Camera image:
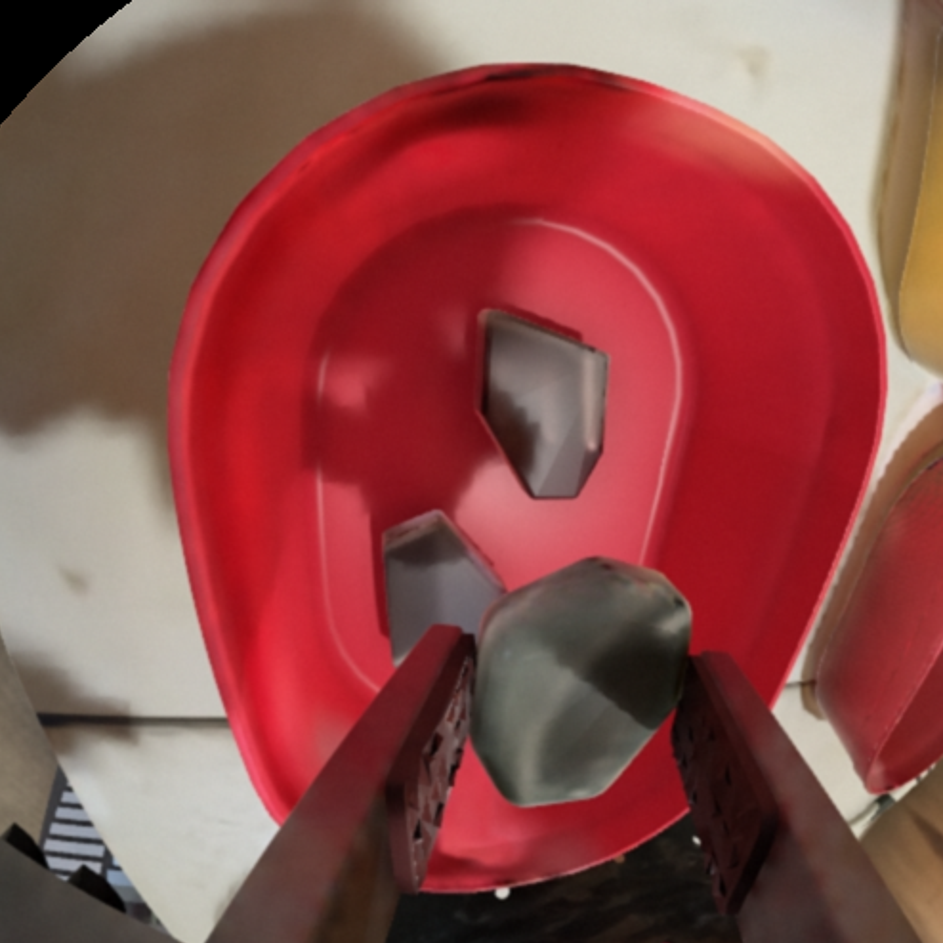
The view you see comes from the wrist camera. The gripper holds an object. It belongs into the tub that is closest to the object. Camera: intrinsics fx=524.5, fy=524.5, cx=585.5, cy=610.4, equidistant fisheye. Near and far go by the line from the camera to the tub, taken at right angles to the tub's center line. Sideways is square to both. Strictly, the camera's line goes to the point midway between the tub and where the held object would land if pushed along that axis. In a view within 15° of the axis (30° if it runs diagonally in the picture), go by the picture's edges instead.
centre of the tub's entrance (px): (569, 635)
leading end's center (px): (565, 663)
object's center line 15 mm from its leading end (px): (584, 714)
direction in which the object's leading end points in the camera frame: [-0.23, -0.46, 0.86]
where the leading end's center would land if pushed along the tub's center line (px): (554, 641)
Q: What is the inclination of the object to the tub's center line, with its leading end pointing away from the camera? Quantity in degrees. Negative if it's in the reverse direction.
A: 9
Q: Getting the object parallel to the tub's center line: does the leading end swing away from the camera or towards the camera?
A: towards
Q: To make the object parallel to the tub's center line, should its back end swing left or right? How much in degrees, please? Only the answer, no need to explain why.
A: right, 4°
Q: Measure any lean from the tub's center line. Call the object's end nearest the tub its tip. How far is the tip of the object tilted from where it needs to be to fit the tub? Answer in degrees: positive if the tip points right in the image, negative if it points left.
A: +4°
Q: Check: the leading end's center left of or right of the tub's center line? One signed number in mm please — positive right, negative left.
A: -3.2
